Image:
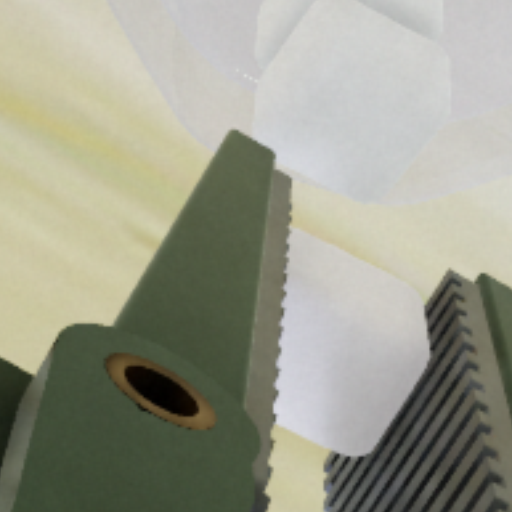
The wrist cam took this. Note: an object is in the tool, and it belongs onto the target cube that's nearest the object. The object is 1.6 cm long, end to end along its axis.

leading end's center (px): (321, 308)
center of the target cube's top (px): (350, 136)
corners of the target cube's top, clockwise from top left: (326, 50), (453, 118), (371, 216), (248, 154)
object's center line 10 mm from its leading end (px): (320, 346)
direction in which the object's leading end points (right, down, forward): [0.03, -0.29, 0.96]
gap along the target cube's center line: 26 mm
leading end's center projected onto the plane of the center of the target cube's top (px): (330, 133)
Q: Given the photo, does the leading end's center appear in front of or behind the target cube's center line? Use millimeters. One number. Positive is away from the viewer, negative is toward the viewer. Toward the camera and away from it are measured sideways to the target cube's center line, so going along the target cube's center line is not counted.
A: 0
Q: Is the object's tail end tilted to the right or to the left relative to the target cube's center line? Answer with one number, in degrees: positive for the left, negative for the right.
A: -0.6
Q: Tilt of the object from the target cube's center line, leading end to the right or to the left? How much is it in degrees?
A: left, 0.6 deg
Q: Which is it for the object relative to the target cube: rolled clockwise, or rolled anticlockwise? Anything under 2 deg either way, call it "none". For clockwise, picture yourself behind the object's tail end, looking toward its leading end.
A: anticlockwise
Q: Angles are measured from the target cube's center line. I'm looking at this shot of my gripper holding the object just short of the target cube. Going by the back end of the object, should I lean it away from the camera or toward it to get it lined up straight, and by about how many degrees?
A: Away from the camera, 23.2°
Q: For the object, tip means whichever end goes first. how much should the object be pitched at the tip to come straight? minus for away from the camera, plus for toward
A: +23.2°
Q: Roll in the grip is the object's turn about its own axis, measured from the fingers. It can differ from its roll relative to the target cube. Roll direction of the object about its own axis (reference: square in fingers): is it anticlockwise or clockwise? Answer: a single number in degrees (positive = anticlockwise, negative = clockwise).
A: 3.1
